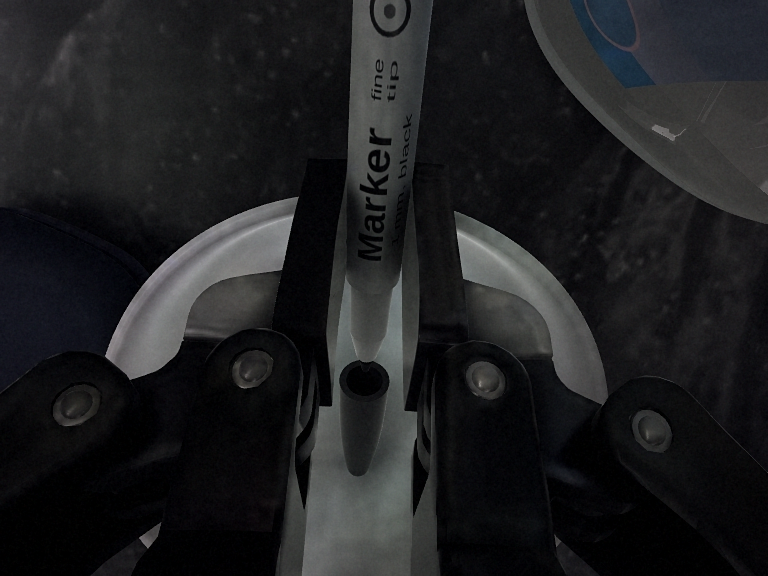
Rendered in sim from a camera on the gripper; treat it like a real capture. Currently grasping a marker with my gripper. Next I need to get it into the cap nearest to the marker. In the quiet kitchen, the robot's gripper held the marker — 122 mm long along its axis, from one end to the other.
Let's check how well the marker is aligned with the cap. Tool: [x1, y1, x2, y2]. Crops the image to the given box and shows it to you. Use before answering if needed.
[290, 260, 470, 440]
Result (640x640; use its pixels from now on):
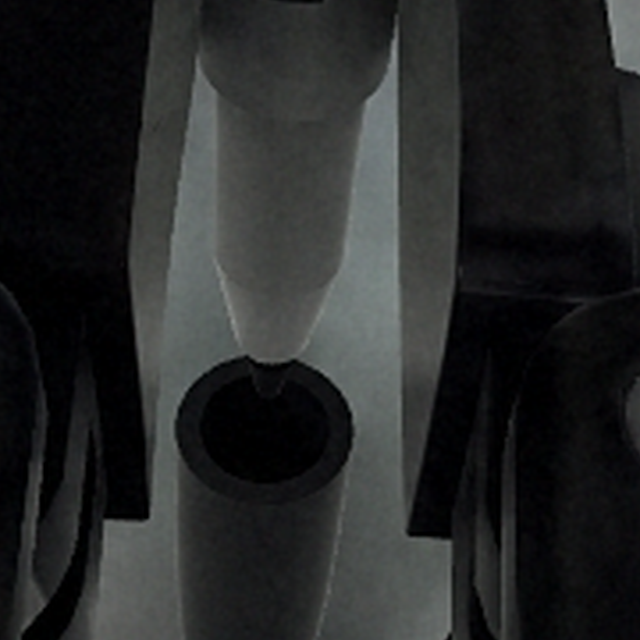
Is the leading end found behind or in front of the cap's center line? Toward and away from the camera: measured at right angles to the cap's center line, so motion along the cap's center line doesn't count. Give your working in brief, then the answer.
Leading end at (268, 393), cap at (264, 427)
Gap along the axis ≈ 7.5 mm
Pushed straight in, it lands at (263, 454)
Its miss has a component of 26.6 px toward the viewer
Scale that way ≈ 11.76 px/mm
Offset = 26.6 / 11.76 = 2.3 mm
Answer: in front
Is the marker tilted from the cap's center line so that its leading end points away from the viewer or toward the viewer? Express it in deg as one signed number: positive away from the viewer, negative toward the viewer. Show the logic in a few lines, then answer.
If it were straight, the marker would be seen about 35° from end-on
It's seen about 33° from end-on
Its back end leans 35 - 33 = 2° toward the viewer, so its leading end points away from the viewer
Answer: 2
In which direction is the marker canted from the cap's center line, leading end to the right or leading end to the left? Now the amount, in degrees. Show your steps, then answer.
Leading end at (268, 393)
30 mm back along its center line: (289, 106)
If it were straight, that would be at (290, 91)
The difference has a component of 0.4 px to the left
At about 17.37 px/mm, that's 0.4 / 17.37 = 0.0 mm
Its back end leans asin(0.0 / 30) = 0° that way
Answer: 0 degrees
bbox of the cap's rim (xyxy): [199, 374, 329, 483]
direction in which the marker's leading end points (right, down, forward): [-0.07, 0.66, 0.75]
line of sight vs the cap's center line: 34 degrees
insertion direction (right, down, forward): [-0.07, 0.69, 0.72]
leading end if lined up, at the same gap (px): (269, 366)
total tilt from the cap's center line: 2 degrees
